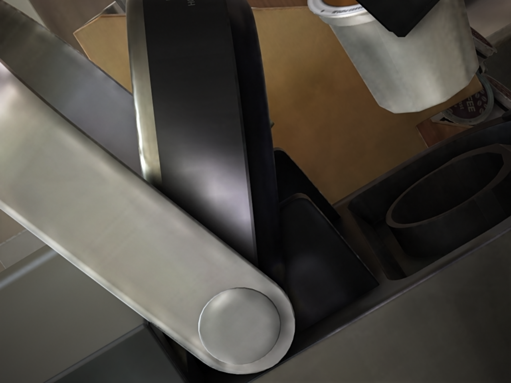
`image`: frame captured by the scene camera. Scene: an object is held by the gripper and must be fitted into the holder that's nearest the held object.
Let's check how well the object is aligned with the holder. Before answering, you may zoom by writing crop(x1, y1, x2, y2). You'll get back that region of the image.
crop(221, 0, 511, 290)
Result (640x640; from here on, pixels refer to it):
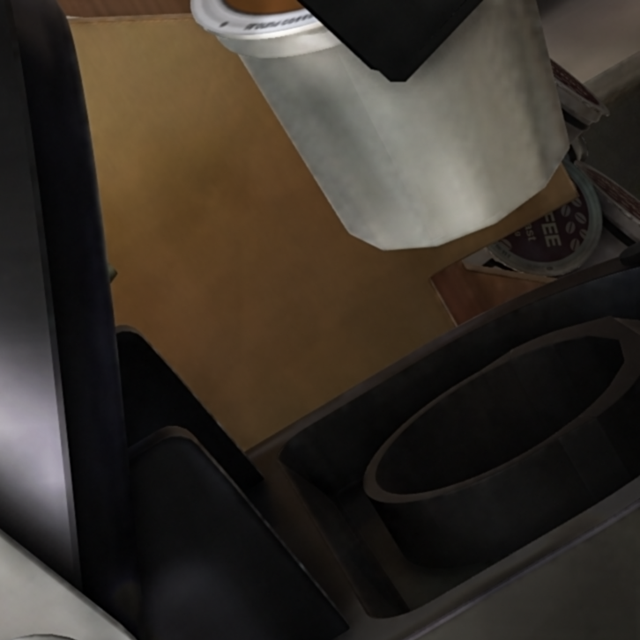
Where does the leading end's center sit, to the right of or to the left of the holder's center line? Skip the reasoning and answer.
right
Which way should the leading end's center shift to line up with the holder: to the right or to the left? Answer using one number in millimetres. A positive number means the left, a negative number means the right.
12.5
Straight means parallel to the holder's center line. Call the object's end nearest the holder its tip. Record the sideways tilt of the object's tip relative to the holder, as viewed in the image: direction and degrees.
Left, 4°
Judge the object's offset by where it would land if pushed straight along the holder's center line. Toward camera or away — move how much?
11.3 mm away from the camera.
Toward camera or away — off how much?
11.3 mm toward the camera.
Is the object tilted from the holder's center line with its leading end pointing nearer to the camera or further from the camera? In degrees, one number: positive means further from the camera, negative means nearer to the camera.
14
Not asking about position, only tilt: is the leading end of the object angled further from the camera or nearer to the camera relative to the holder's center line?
further
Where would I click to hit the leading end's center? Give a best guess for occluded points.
(457, 179)
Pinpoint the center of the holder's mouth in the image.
(498, 415)
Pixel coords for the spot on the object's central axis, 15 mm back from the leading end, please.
(422, 100)
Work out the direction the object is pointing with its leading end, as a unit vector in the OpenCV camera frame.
[0.44, 0.76, 0.49]
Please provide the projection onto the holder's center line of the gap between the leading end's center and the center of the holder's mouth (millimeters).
41.0 mm
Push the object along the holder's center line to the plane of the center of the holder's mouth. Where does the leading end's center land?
(579, 398)
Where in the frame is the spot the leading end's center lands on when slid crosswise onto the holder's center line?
(379, 204)
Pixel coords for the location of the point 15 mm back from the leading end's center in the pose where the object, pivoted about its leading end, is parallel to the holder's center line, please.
(411, 96)
